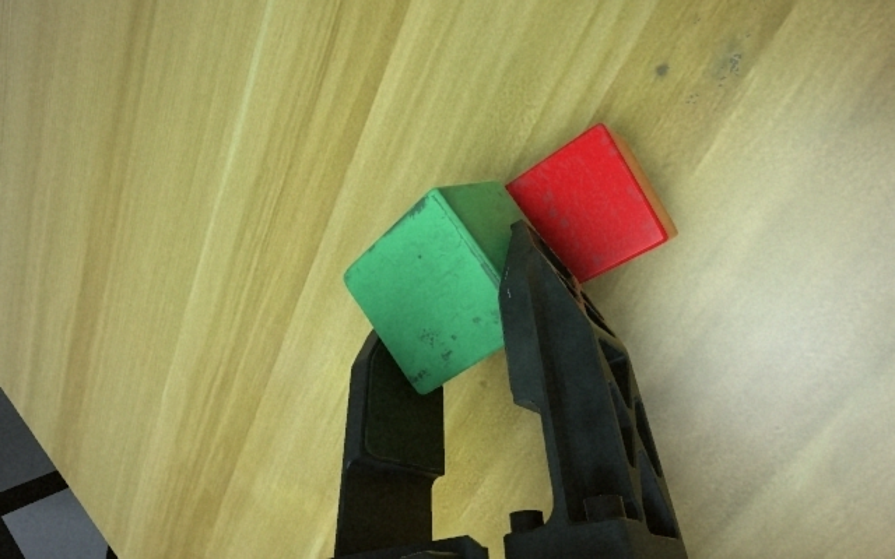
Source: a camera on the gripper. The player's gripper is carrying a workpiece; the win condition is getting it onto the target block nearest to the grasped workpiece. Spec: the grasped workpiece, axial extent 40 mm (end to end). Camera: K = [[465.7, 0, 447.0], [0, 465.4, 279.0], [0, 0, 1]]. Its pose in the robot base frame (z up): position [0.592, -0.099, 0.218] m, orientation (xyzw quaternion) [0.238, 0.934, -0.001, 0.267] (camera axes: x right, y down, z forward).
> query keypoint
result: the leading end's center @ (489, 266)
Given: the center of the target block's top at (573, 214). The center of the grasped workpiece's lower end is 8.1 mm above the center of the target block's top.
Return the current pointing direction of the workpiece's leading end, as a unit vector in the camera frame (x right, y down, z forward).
[0.48, -0.23, 0.85]
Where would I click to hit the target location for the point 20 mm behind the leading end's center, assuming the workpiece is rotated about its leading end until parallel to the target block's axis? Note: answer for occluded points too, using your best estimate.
(459, 273)
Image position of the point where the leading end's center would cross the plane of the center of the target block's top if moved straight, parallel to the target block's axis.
(499, 264)
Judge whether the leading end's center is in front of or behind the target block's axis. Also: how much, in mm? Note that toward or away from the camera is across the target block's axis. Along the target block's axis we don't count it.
27 mm behind
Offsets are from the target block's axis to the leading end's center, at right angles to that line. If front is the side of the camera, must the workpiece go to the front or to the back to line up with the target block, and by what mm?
To the front, 27 mm.
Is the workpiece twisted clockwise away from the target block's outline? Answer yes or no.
No
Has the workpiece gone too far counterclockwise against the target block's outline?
Yes
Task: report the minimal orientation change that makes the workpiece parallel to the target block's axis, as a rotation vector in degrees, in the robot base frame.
[6, -2, 0]
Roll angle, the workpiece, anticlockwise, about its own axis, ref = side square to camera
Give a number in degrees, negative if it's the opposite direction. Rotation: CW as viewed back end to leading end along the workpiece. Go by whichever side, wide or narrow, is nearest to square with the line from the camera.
9
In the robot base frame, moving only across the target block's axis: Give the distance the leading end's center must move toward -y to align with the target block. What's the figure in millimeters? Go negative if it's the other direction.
2
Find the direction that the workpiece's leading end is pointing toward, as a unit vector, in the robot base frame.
[-0.03, -0.10, -0.99]
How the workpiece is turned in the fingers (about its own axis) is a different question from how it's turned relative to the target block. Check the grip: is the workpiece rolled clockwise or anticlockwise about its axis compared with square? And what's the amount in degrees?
7° anticlockwise
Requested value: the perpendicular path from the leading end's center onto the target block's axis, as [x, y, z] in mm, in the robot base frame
[-29.3, -1.8, 0.0]
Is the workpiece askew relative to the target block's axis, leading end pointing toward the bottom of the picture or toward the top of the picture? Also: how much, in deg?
6° up
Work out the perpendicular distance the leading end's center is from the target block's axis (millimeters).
29
